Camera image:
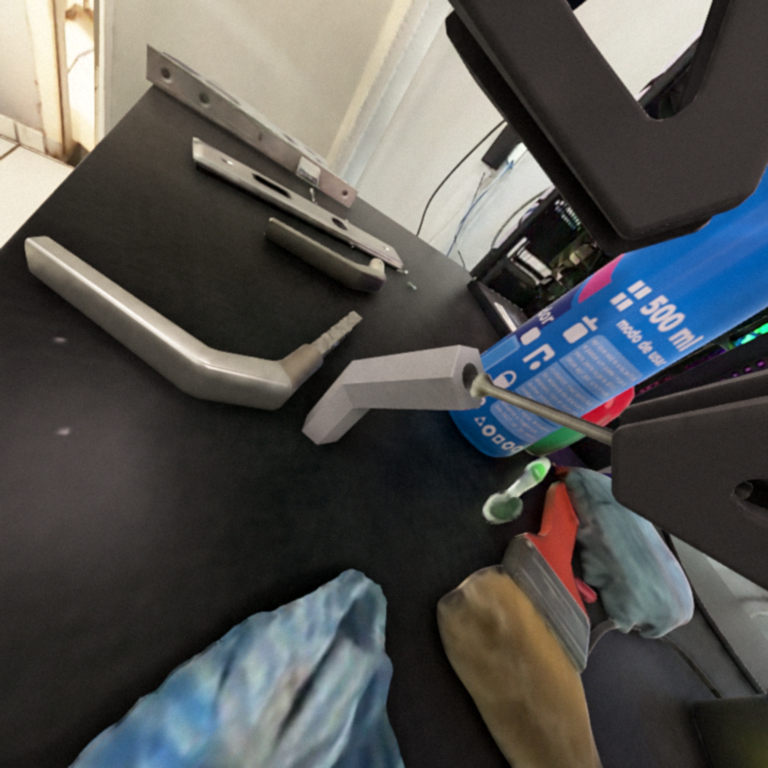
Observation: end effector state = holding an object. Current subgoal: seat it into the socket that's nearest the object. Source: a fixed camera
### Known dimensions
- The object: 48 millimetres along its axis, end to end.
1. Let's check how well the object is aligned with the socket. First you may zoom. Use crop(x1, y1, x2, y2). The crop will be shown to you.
crop(440, 270, 640, 470)
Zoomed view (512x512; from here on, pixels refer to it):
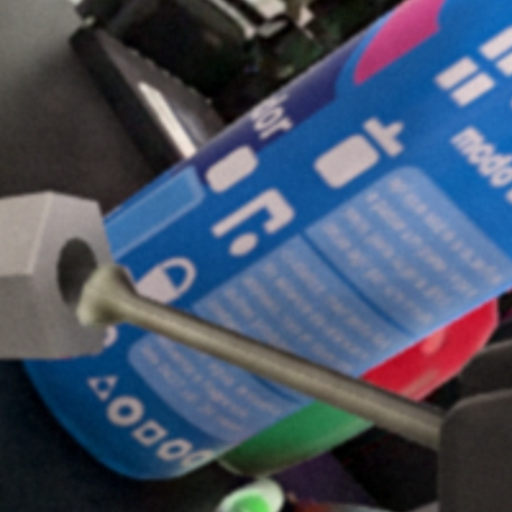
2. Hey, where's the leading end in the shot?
(96, 293)
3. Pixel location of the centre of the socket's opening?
(79, 276)
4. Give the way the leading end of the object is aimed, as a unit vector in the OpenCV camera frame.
[-0.71, -0.38, 0.59]
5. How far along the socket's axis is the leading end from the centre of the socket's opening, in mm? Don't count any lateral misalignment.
2 mm
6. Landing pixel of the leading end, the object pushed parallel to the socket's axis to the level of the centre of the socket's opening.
(75, 294)
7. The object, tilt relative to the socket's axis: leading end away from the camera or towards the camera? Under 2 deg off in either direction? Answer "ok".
Towards
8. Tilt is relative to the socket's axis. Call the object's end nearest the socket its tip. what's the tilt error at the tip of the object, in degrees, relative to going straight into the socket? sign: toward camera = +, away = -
+3°
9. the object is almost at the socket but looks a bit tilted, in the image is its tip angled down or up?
its tip is angled up.
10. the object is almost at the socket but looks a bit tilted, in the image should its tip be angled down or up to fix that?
its tip should be angled down.
